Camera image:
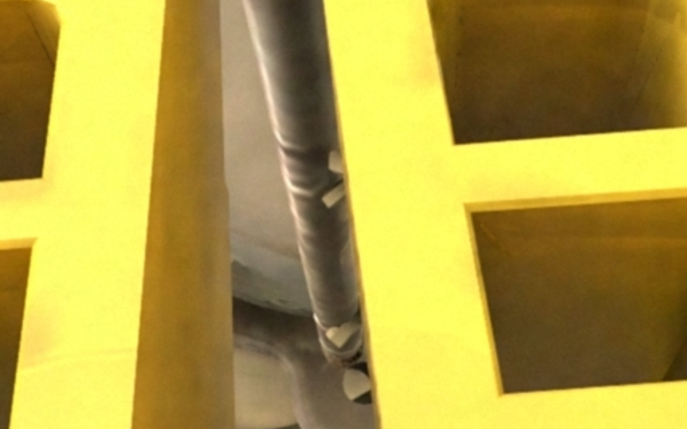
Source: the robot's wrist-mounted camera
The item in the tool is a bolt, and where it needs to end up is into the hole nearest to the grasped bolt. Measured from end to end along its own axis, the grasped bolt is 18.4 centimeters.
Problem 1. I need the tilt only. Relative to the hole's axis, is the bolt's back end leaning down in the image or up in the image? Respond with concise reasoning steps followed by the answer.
Leading end at [343, 347]
50 mm back along its center line: [329, 266]
If it were straight, that would be at [417, 294]
The difference has a component of 27.8 px up in the image
At about 9.55 px/mm, that's 27.8 / 9.55 = 2.9 mm
Its back end leans asin(2.9 / 50) = 3° that way, so its leading end points down in the image
Answer: Up
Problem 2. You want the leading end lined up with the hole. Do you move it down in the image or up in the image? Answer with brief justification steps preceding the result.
Leading end at [343, 347], hole at [363, 383]
Gap along the axis ≈ 24.2 mm
Pushed straight in, it lands at [316, 366]
Its miss has a component of 15.5 px up in the image
Scale that way ≈ 7.26 px/mm
Offset = 15.5 / 7.26 = 2.1 mm
Answer: Down
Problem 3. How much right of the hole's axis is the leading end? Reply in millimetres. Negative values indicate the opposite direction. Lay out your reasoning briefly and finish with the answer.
Leading end at [343, 347], hole at [363, 383]
Gap along the axis ≈ 24.2 mm
Pushed straight in, it lands at [316, 366]
Its miss has a component of 47.2 px left
Scale that way ≈ 7.02 px/mm
Offset = 47.2 / 7.02 = 6.7 mm
Answer: -6.7
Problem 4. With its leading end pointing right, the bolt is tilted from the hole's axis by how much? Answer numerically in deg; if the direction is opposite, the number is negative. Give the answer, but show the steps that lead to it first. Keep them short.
Leading end at [343, 347]
50 mm back along its center line: [329, 266]
If it were straight, that would be at [417, 294]
The difference has a component of 86.5 px left
At about 9.36 px/mm, that's 86.5 / 9.36 = 9.2 mm
Its back end leans asin(9.2 / 50) = 11° that way, so its leading end points right
Answer: +11
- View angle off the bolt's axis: 10°
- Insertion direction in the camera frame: [-0.14, 0.32, 0.94]
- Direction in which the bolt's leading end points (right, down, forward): [0.05, 0.38, 0.92]
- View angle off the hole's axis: 11°
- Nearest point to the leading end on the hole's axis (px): [394, 365]
